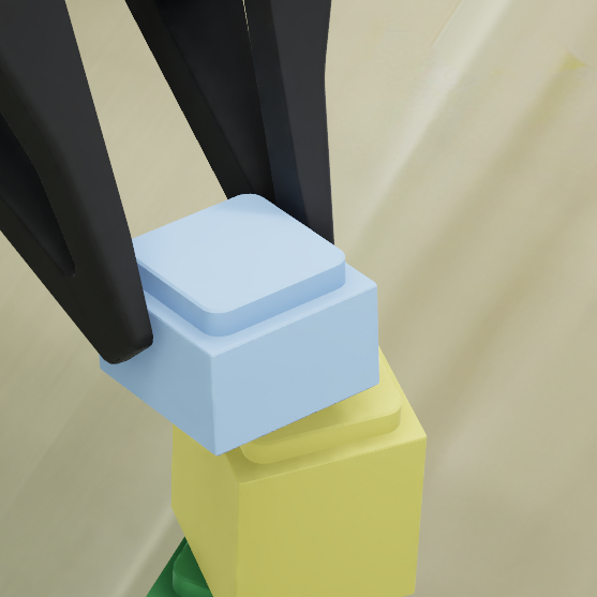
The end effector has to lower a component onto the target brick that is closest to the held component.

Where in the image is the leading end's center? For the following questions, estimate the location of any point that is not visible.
[239, 379]

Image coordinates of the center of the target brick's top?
[300, 370]

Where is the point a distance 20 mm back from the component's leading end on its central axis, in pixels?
[234, 271]

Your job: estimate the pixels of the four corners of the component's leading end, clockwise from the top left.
[98, 371], [261, 302], [381, 386], [216, 460]

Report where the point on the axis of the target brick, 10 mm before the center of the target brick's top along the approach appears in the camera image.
[303, 326]

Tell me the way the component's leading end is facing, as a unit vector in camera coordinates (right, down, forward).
[0.01, 0.86, 0.51]

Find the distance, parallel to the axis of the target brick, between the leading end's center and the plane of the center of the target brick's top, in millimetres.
5.4 mm

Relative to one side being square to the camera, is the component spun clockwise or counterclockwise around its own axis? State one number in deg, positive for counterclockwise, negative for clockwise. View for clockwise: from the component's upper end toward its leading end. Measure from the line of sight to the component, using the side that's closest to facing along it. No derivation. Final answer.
35

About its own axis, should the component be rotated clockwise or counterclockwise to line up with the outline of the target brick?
clockwise

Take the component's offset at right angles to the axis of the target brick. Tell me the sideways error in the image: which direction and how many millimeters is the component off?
Left, 9.7 mm

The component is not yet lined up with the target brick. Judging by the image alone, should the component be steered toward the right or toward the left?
Toward the right

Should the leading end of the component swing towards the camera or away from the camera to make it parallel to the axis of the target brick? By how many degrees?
away, 12 deg

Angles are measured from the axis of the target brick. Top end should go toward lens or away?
toward

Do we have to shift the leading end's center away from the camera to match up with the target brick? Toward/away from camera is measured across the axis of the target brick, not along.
yes

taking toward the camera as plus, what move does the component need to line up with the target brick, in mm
-7.6 mm

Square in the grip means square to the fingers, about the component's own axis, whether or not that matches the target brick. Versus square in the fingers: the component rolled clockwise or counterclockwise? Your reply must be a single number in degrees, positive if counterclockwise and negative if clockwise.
6

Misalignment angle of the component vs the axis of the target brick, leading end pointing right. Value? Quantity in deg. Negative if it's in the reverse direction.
4
